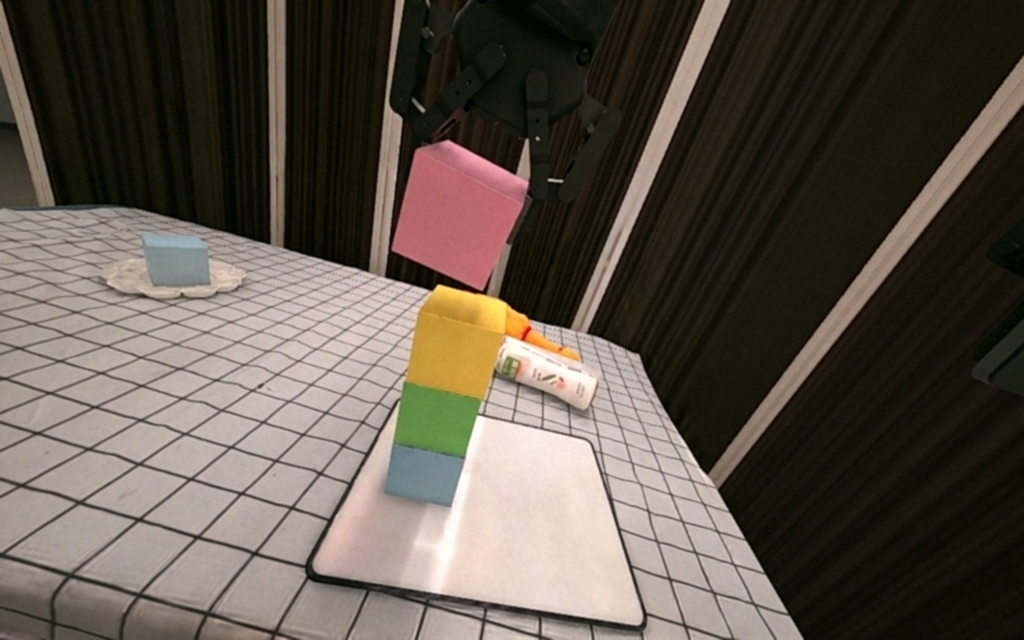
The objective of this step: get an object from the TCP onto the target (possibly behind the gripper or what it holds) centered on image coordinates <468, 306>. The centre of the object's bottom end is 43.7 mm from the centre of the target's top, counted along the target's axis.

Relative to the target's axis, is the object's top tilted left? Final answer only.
No

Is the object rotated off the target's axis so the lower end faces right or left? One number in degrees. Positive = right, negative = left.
-8

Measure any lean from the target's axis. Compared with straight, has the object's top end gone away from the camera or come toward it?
Toward

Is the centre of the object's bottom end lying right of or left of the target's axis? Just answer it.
Left

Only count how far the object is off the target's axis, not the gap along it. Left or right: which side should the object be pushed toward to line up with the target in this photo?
right

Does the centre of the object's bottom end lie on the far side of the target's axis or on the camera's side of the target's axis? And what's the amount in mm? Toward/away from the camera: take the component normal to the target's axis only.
Unclear from this view: probably between 7.0 mm to the camera's side and 4.0 mm to the far side. A closer look or another angle would help.
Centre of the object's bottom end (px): (450,253)
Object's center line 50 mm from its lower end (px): (472,194)
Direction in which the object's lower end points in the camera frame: [-0.42, 0.72, 0.55]
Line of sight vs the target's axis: 68°
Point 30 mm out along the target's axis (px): (475,274)
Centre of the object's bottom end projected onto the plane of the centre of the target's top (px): (440,301)
